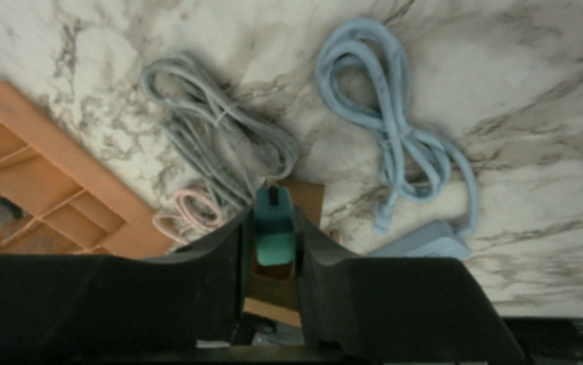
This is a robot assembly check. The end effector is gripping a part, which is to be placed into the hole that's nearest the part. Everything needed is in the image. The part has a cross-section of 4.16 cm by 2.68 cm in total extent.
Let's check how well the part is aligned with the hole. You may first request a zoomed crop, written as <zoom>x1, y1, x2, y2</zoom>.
<zoom>190, 140, 380, 330</zoom>
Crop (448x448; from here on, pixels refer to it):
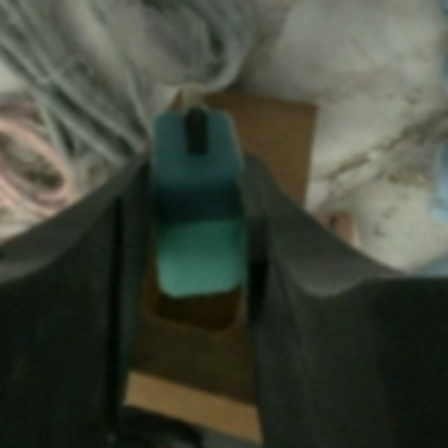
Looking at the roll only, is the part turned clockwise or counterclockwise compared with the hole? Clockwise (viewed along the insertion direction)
counterclockwise
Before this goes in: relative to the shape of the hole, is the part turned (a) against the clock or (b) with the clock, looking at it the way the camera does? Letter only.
a
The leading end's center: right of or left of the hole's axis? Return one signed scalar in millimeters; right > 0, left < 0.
-2.1
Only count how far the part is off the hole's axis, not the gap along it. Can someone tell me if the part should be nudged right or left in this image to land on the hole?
It should be nudged right.
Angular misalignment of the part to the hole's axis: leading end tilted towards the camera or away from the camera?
towards
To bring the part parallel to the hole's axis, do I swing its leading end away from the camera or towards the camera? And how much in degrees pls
away, 9 deg
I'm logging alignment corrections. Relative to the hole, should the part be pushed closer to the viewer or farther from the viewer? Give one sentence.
It should be pushed closer to the viewer.
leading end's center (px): (197, 248)
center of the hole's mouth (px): (203, 259)
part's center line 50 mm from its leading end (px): (195, 129)
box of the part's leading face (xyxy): [161, 206, 241, 301]
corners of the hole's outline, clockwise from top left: (181, 200), (259, 217), (231, 336), (135, 311)
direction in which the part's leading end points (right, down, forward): [-0.03, 0.88, 0.48]
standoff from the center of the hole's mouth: 4.4 mm
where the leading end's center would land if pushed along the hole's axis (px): (197, 255)
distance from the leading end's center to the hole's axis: 2.7 mm
